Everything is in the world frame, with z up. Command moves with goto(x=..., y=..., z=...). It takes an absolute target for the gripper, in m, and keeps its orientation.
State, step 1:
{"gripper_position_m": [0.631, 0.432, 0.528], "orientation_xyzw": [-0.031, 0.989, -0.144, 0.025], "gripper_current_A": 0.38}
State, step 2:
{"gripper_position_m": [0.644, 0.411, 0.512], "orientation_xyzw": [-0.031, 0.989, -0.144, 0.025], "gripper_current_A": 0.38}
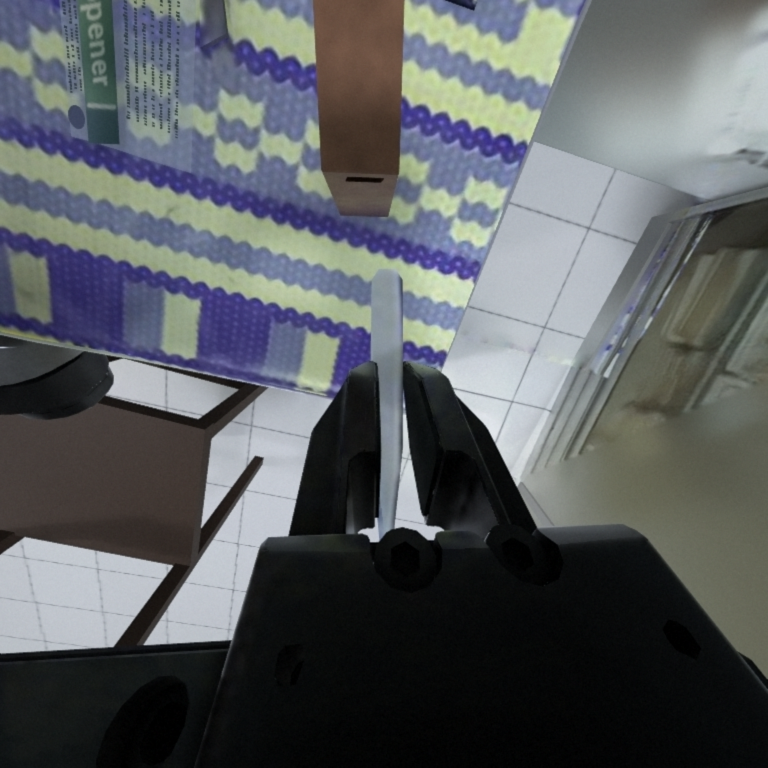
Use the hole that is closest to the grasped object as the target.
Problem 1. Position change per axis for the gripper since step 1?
[0.013, -0.021, -0.016]

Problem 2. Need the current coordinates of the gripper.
[0.644, 0.411, 0.512]
